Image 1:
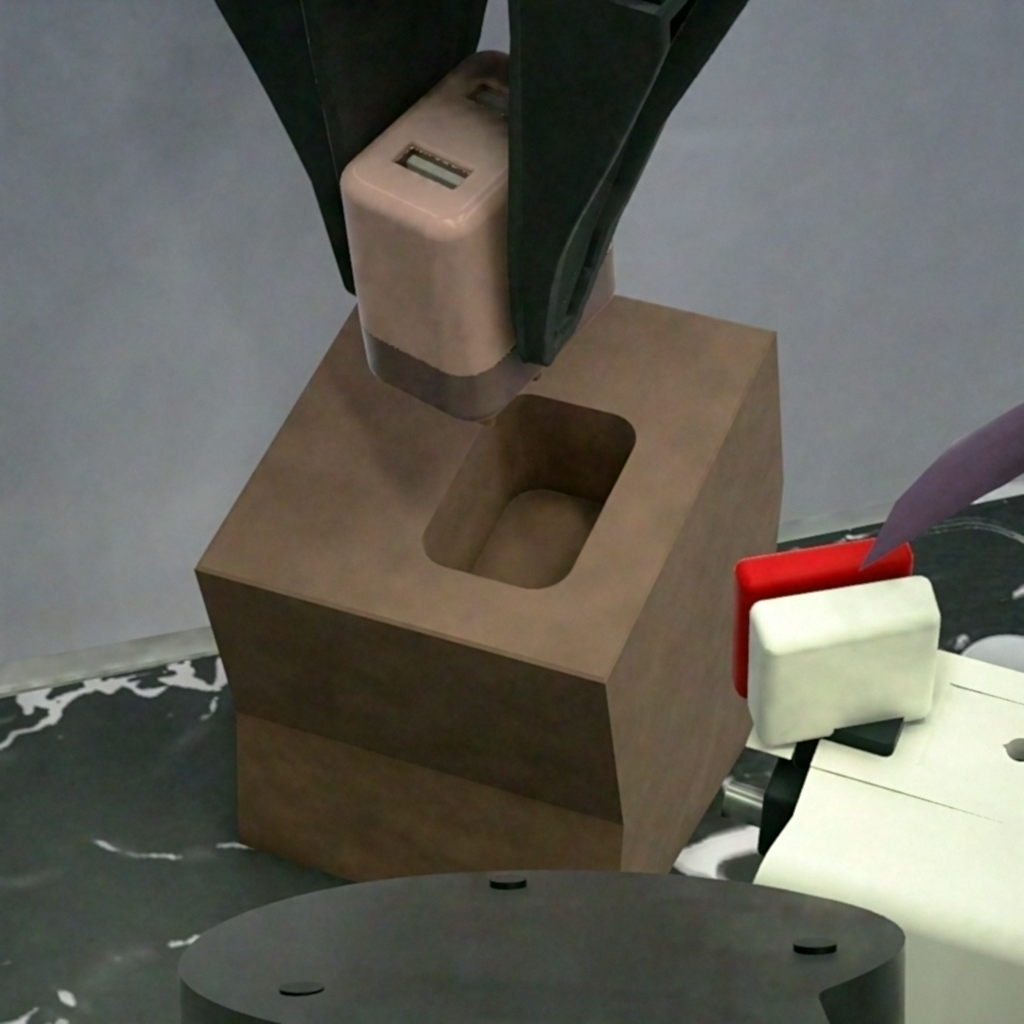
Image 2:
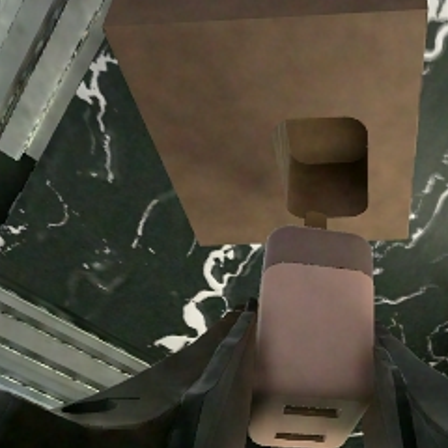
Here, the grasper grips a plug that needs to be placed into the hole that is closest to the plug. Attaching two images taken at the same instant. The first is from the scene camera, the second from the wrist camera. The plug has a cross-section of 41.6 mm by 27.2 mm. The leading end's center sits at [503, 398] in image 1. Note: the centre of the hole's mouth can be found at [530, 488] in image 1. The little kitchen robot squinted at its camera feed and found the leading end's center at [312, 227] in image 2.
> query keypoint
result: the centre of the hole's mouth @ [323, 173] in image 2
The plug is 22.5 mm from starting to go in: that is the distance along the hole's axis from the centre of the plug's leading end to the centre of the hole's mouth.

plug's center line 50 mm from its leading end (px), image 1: [474, 184]
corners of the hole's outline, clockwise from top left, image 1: [504, 386], [647, 421], [557, 597], [409, 557]
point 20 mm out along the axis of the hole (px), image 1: [518, 413]
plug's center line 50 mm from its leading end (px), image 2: [307, 383]
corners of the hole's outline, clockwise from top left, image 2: [268, 119], [367, 115], [368, 216], [288, 219]
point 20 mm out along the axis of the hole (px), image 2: [322, 221]
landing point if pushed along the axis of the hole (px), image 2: [314, 172]
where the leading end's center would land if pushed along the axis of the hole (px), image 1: [516, 483]
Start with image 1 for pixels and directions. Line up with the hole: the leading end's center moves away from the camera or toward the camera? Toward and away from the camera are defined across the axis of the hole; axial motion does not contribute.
toward
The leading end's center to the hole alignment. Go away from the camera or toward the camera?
toward
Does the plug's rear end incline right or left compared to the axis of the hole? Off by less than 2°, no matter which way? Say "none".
none
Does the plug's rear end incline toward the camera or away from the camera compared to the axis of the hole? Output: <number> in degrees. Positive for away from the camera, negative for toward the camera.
0.6
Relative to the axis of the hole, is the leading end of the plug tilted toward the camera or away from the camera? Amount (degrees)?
toward, 0.6°
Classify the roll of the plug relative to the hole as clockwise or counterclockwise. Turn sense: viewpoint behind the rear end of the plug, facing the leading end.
clockwise
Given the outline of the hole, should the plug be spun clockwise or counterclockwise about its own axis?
counterclockwise
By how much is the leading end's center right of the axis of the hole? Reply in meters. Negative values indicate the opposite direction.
-0.0022
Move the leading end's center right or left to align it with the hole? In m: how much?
right, 0.0022 m
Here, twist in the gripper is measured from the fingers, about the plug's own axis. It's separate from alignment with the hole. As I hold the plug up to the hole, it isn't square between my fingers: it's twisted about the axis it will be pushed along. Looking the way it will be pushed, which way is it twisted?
Clockwise
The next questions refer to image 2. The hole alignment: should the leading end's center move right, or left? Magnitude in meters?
right, 0.0028 m
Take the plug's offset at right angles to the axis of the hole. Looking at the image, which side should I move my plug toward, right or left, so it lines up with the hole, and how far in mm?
Right, 2.8 mm
